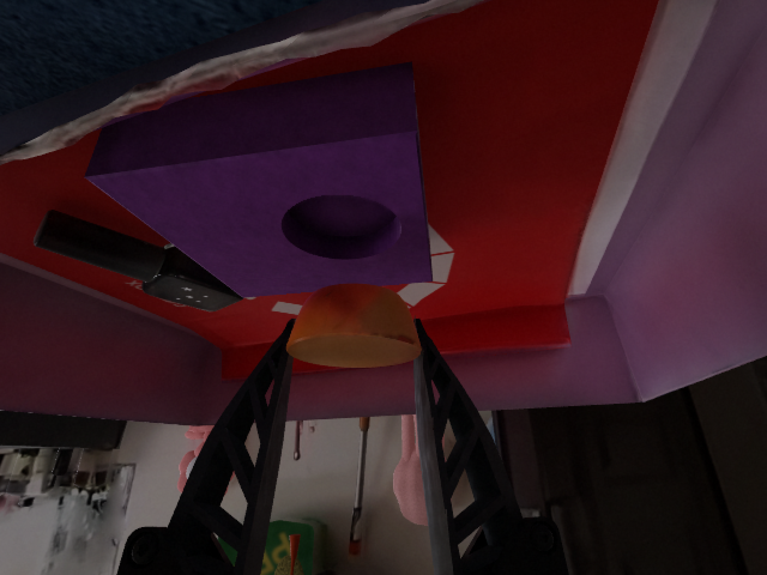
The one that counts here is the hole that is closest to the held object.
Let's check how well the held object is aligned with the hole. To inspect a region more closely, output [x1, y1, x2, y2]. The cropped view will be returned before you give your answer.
[200, 130, 470, 400]
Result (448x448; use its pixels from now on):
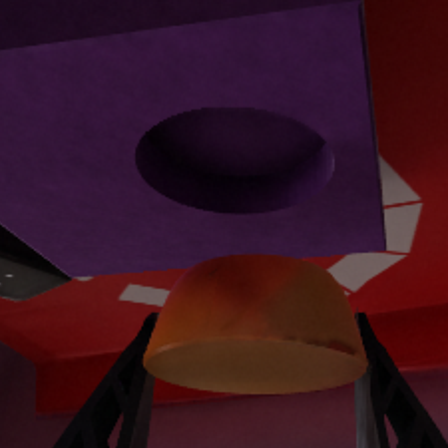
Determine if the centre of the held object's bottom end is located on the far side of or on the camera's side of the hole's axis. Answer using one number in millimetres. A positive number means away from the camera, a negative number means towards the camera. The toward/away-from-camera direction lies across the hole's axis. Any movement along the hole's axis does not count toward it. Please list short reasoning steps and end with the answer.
Leading end at (259, 285), hole at (236, 167)
Gap along the axis ≈ 23.2 mm
Pushed straight in, it lands at (260, 179)
Its miss has a component of 11.0 px away from the camera
Scale that way ≈ 2.63 px/mm
Offset = 11.0 / 2.63 = 4.2 mm
So: 4.2
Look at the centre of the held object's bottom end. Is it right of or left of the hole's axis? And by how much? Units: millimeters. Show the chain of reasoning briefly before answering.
Leading end at (259, 285), hole at (236, 167)
Gap along the axis ≈ 23.2 mm
Pushed straight in, it lands at (260, 179)
Its miss has a component of 24.1 px right
Scale that way ≈ 5.0 px/mm
Offset = 24.1 / 5.0 = 4.8 mm
So: right, 4.8 mm
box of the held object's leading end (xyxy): [175, 251, 341, 311]
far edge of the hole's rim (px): (236, 214)
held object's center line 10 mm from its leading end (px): (257, 335)
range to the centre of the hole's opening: 12.9 cm
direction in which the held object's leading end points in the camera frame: [0.00, -0.92, 0.40]
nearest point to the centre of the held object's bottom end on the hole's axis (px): (233, 276)
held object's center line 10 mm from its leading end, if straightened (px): (258, 335)
